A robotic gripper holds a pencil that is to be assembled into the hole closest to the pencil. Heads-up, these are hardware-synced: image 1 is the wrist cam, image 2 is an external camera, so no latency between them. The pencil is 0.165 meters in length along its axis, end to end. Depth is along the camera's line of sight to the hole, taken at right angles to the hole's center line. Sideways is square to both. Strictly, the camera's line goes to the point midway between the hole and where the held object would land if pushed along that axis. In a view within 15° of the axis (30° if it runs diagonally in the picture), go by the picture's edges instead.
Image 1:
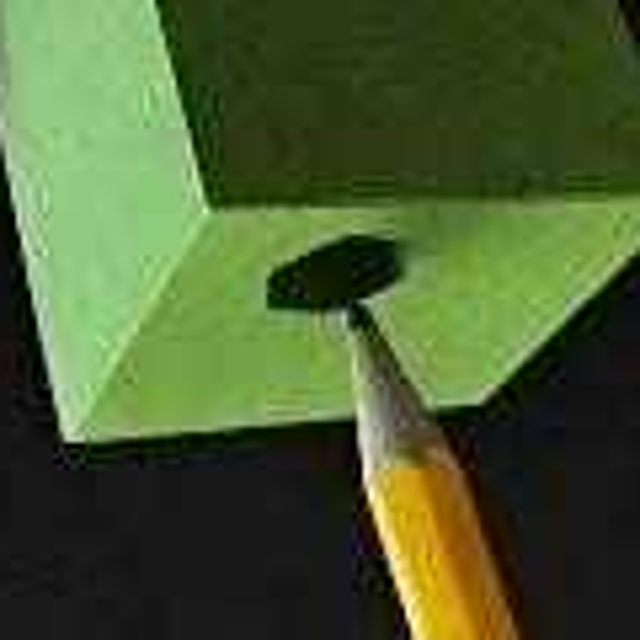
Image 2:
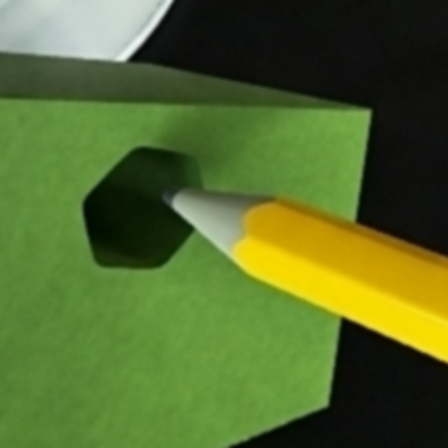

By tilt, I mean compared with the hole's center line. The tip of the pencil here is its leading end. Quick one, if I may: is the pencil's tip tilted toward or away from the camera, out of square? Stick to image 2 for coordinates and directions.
Toward
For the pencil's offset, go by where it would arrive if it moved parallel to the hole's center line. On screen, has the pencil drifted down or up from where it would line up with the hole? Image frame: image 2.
Up
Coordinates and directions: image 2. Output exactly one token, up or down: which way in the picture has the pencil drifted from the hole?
up
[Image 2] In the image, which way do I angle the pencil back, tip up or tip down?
Tip down
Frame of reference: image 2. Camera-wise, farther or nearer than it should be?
Nearer
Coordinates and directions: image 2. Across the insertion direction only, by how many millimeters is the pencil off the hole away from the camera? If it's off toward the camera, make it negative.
-1.7 mm
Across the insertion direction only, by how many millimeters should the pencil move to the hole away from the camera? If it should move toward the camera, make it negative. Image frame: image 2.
+1.7 mm
